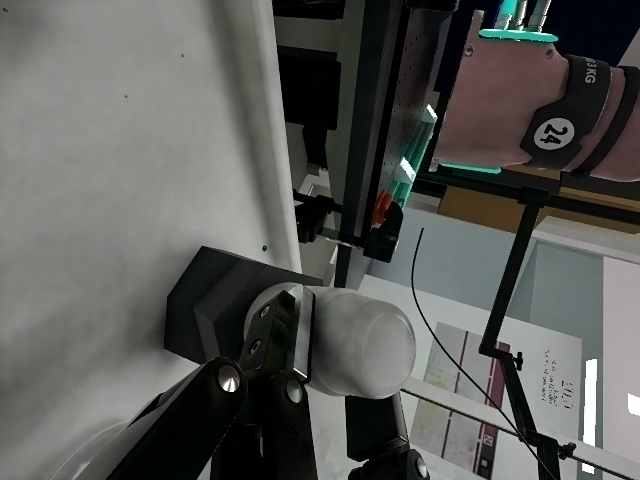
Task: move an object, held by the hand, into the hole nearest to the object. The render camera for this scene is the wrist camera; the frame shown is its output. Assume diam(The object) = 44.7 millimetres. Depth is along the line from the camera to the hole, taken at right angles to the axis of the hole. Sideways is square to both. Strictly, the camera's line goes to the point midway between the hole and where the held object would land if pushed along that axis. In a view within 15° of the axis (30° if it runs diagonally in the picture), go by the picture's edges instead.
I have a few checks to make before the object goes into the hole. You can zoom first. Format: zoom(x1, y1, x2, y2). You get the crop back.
zoom(200, 170, 470, 440)
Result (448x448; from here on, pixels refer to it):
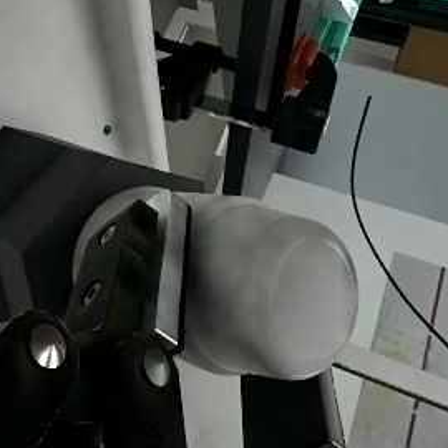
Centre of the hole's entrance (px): (134, 269)
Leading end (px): (143, 262)
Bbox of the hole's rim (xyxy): [61, 194, 195, 345]
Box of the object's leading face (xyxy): [71, 187, 206, 342]
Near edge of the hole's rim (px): (74, 237)
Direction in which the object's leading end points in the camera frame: [-0.54, 0.12, 0.83]
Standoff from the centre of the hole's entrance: 3.9 mm
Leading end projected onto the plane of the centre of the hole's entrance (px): (137, 259)
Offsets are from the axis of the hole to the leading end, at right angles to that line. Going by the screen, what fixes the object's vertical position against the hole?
Bring it lower
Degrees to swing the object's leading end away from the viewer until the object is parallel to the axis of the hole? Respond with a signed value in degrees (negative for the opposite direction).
-7
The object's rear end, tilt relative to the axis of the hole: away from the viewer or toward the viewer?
Toward
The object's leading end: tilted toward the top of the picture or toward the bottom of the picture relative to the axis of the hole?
Down
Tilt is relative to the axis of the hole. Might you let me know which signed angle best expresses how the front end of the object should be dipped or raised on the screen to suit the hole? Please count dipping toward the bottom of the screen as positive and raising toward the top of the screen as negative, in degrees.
-7°
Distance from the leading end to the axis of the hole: 3.1 mm
